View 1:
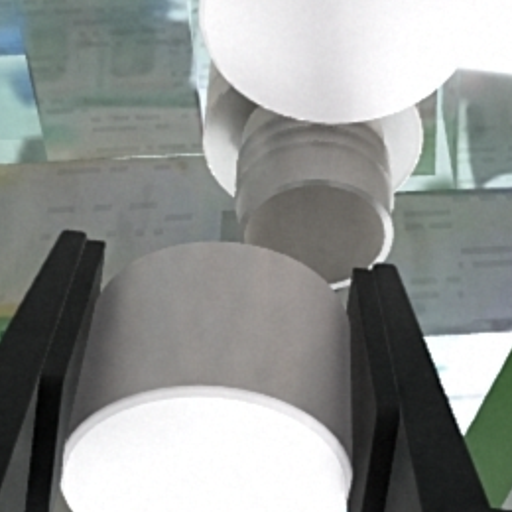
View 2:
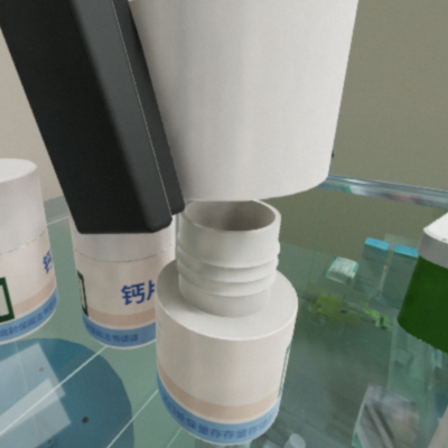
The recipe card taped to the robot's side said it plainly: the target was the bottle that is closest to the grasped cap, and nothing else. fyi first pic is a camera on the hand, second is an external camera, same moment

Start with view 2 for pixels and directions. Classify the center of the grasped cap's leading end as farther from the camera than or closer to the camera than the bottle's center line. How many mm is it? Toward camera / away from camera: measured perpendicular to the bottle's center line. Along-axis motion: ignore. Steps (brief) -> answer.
View 2: leading end at [214, 165], bottle at [228, 211]
View 1: leading end at [221, 333], bottle at [314, 237]
Let g be the gap along the axis, d the offset away from view 2's camera, and s the offset to the right in view 2
s ≈ -3.8 mm
In view 2 it looks 9.1 mm out along the axis: 0.92 g + 0.38 d + 0.01 s = 9.1
In view 1 it looks -14.9 mm across the axis (right is positive): 0.88 d + 0.47 s = -14.9
Solving: g = 16.1 mm, d = -14.9 mm
So: Closer, 14.9 mm
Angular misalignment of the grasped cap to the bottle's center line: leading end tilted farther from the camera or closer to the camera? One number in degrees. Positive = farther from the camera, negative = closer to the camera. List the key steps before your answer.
Leading end at [214, 165]
20 mm back along its center line: [217, 55]
If it were straight, that would be at [220, 55]
The difference has a component of 0.2 px closer to the camera
At about 0.58 px/mm, that's 0.2 / 0.58 = 0.3 mm
Its tail end leans asin(0.3 / 20) = 1° that way, so its leading end points farther from the camera
So: 1
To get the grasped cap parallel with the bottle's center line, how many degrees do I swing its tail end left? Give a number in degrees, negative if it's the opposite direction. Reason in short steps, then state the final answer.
Leading end at [214, 165]
20 mm back along its center line: [217, 55]
If it were straight, that would be at [220, 55]
The difference has a component of 2.7 px left
At about 5.71 px/mm, that's 2.7 / 5.71 = 0.5 mm
Its tail end leans asin(0.5 / 20) = 1° that way, so its leading end points right
So: -1
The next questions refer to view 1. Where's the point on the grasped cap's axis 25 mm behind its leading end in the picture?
[206, 478]
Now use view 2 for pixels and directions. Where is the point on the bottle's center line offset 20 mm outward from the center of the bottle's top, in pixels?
[234, 135]
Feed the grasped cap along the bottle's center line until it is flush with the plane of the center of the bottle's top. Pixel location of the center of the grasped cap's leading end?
[211, 236]
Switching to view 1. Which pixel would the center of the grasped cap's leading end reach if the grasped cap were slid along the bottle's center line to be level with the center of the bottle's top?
[226, 255]
